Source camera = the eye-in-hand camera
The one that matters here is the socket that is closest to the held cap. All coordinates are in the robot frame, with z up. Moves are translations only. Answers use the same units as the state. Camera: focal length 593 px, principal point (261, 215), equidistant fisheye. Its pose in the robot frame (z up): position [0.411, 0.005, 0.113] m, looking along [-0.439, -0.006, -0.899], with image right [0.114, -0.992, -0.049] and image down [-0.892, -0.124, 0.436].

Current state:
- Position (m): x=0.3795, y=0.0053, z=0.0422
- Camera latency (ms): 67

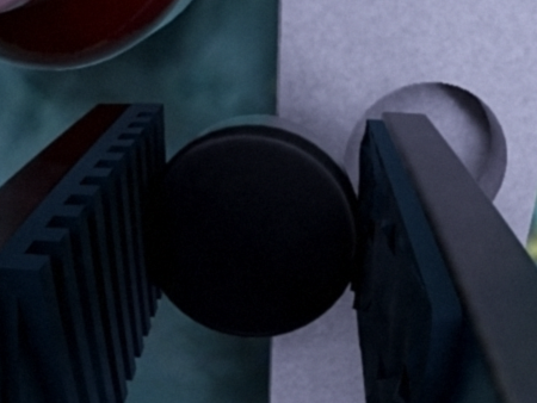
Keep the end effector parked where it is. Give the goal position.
x=0.3795, y=0.0053, z=0.0422
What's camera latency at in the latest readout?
67 ms
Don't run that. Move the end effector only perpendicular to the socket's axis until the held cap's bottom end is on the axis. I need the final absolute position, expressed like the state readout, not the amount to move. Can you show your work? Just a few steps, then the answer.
Now at x=0.3795, y=0.0053, z=0.0422
Move by x=0.0050, y=-0.0253, z=0.0000
x: 0.3795 + 0.0050 = 0.3845
y: 0.0053 - 0.0253 = -0.0200
z: 0.0422 + 0.0000 = 0.0422
Answer: x=0.3845, y=-0.0200, z=0.0422
